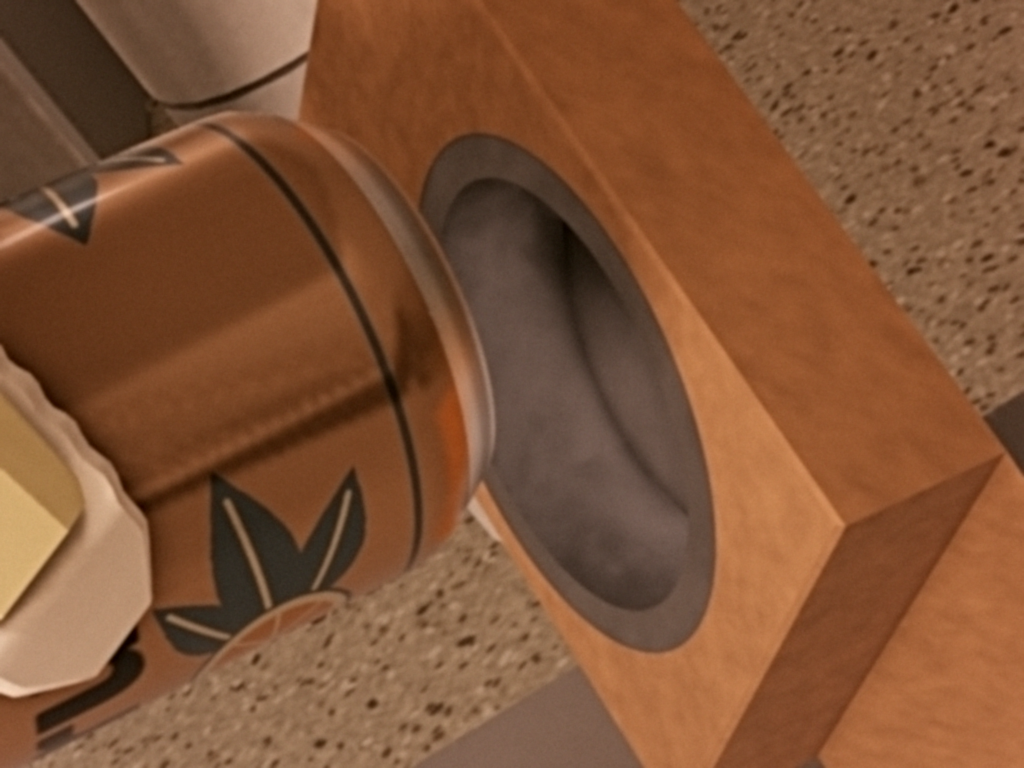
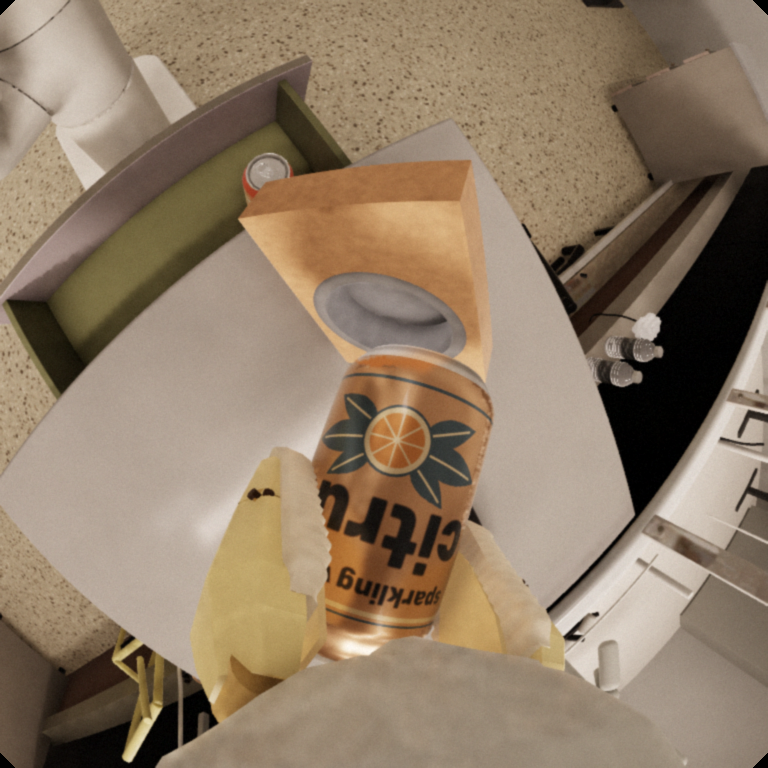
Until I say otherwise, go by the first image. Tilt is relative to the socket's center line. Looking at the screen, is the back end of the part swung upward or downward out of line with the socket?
downward
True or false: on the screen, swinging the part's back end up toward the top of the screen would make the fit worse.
False
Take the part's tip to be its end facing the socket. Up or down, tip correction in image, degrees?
Down 3°
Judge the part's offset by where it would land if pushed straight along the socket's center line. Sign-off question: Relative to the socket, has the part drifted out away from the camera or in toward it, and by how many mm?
In toward the camera, 22 mm
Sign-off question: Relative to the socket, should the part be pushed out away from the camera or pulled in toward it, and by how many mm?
Out away from the camera, 22 mm
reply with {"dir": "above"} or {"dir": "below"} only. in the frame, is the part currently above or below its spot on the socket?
{"dir": "above"}
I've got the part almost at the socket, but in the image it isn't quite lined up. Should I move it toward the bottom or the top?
bottom
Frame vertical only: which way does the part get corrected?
Toward the bottom
